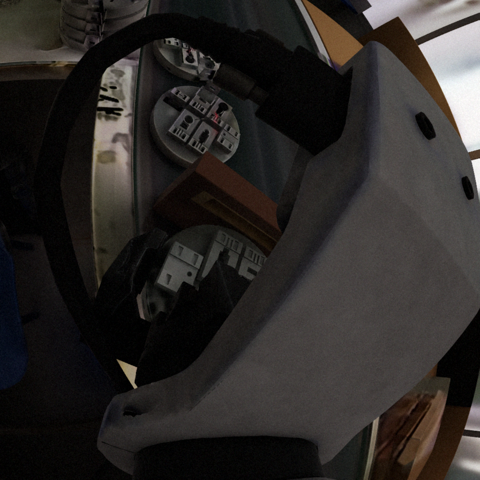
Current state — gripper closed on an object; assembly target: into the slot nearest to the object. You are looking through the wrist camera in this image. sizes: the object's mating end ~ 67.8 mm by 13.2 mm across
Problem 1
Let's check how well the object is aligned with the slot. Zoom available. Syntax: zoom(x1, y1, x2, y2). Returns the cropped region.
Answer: zoom(140, 130, 300, 290)
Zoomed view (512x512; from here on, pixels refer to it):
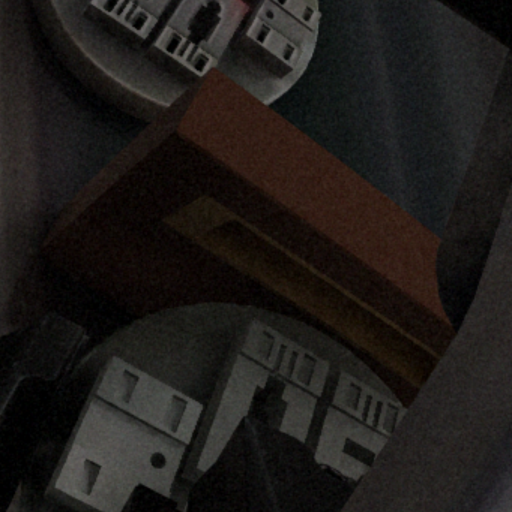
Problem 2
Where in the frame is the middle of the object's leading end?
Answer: (314, 344)
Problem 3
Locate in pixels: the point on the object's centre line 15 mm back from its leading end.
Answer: (299, 393)
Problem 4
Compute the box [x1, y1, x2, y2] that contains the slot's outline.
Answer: [195, 217, 465, 384]
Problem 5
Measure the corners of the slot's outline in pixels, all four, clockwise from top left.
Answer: (195, 237), (231, 217), (465, 378), (419, 384)
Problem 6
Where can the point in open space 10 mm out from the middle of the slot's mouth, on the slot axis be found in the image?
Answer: (322, 347)
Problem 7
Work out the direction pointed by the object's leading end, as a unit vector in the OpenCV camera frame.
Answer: [0.24, -0.79, 0.57]
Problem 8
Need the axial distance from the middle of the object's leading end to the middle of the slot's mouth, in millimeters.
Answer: 4.2
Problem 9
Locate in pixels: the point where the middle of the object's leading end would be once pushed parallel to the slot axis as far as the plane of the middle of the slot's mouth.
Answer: (320, 330)
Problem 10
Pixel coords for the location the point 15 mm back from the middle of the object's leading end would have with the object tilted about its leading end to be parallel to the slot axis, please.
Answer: (293, 398)
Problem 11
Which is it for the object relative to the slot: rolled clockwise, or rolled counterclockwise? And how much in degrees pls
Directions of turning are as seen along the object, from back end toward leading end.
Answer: 7° counterclockwise
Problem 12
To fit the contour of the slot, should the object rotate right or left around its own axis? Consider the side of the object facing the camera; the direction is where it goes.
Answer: Right
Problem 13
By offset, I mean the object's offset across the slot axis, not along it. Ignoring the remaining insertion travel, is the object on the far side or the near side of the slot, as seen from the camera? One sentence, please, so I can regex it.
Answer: It is on the far side.
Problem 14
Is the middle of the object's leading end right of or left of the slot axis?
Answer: Left
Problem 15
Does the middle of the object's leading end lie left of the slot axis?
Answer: Yes
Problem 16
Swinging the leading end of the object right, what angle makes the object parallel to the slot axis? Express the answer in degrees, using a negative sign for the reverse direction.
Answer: 4
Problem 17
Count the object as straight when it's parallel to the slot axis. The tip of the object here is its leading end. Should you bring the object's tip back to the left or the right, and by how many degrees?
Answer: The right, 4°
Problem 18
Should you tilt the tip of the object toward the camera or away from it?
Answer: toward
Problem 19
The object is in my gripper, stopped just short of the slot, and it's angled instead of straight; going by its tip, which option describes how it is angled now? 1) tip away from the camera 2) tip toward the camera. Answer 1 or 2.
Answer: 1
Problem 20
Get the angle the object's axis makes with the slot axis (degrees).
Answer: 14
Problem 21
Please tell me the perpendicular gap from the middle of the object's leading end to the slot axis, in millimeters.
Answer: 14.9
